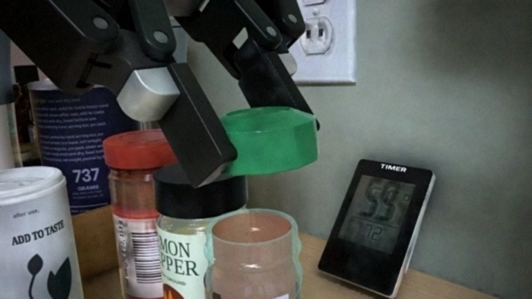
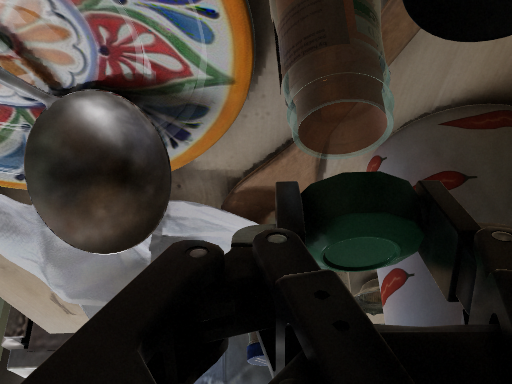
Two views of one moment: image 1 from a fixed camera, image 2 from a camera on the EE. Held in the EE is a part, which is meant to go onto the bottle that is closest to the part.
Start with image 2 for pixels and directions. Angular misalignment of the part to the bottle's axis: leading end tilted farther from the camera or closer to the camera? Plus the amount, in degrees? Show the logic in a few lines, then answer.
If it were straight, the part would be seen about 62° from end-on
It's seen about 59° from end-on
Its tail end leans 62 - 59 = 3° closer to the camera, so its leading end points farther from the camera
=> farther, 3°
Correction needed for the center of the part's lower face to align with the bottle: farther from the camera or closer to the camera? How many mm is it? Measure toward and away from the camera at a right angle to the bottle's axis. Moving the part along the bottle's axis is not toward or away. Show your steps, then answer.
Image 2: leading end at (353, 207), bottle at (342, 131)
Image 1: leading end at (262, 159), bottle at (251, 224)
Let g be the gap along the axis, d the offset away from image 2's camera, and s the offset to the right in image 2
s ≈ 0.1 mm
In image 2 it looks 24.8 mm out along the axis: 0.81 g + 0.59 d = 24.8
In image 1 it looks 23.0 mm out along the axis: 0.92 g - 0.22 d + 0.33 s = 23.0
Solving: g = 26.4 mm, d = 5.8 mm
=> closer, 5.8 mm
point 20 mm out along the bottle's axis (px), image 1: (249, 174)
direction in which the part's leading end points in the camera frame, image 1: [0.09, 0.97, 0.21]
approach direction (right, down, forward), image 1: [0.04, 0.97, 0.24]
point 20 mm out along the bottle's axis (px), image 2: (349, 181)
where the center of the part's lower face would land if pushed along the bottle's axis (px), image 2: (344, 141)
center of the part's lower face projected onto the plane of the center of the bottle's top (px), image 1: (265, 227)
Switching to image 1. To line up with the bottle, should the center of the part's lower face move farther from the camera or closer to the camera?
farther
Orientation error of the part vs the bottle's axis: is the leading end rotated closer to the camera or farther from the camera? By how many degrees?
closer, 1°
